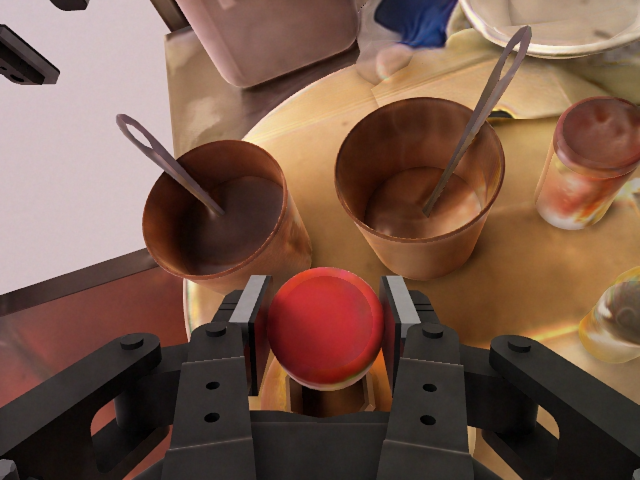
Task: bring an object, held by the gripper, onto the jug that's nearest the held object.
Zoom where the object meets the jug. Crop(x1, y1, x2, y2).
crop(200, 220, 460, 480)
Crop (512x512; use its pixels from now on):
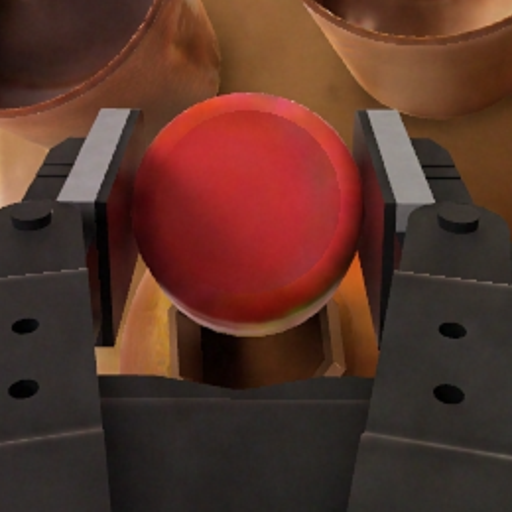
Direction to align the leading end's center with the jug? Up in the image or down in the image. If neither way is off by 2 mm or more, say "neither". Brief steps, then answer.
Leading end at (249, 228), jug at (248, 335)
Gap along the axis ≈ 7.1 mm
Pushed straight on, it lands at (258, 236)
Its miss has a component of 98.6 px up in the image
Scale that way ≈ 5.85 px/mm
Offset = 98.6 / 5.85 = 16.9 mm
=> Down
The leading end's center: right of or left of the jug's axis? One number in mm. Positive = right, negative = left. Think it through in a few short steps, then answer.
Leading end at (249, 228), jug at (248, 335)
Gap along the axis ≈ 7.1 mm
Pushed straight on, it lands at (258, 236)
Its miss has a component of 10.6 px right
Scale that way ≈ 5.59 px/mm
Offset = 10.6 / 5.59 = 1.9 mm
=> 1.9
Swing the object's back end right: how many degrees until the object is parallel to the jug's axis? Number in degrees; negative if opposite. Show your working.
Leading end at (249, 228)
20 mm back along its center line: (247, 201)
If it were straight, that would be at (219, 200)
The difference has a component of 27.7 px right
At about 6.41 px/mm, that's 27.7 / 6.41 = 4.3 mm
Its back end leans asin(4.3 / 20) = 12° that way, so its leading end points left
=> -12
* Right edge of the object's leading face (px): (354, 227)
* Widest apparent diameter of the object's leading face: 209 px
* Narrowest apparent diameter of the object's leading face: 207 px
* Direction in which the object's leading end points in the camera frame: [0.02, 0.39, 0.92]
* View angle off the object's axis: 12°
